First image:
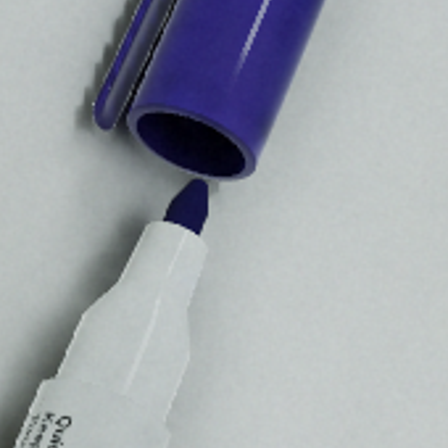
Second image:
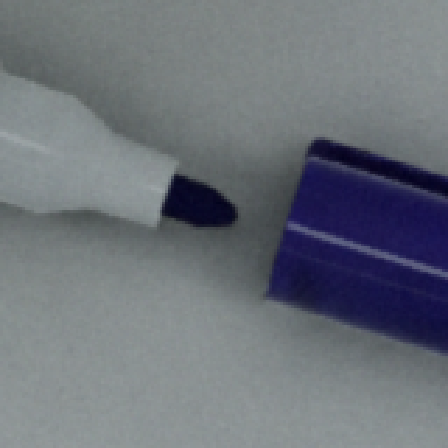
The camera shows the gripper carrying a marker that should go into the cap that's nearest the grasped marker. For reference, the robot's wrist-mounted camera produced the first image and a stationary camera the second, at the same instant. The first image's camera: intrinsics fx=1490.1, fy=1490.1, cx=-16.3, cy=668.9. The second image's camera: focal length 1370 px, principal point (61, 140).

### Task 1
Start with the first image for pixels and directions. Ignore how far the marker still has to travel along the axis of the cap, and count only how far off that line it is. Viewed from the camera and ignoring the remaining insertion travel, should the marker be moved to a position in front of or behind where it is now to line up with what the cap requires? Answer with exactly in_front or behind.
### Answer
behind
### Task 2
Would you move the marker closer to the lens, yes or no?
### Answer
No
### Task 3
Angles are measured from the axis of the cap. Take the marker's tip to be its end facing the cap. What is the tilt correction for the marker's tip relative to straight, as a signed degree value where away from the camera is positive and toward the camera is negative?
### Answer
-5.0°
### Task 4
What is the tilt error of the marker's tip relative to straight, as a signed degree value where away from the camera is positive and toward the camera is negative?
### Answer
+5.0°
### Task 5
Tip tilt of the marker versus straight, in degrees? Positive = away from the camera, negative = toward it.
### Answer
+5.0°
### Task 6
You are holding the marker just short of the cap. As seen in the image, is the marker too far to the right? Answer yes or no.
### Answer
Yes
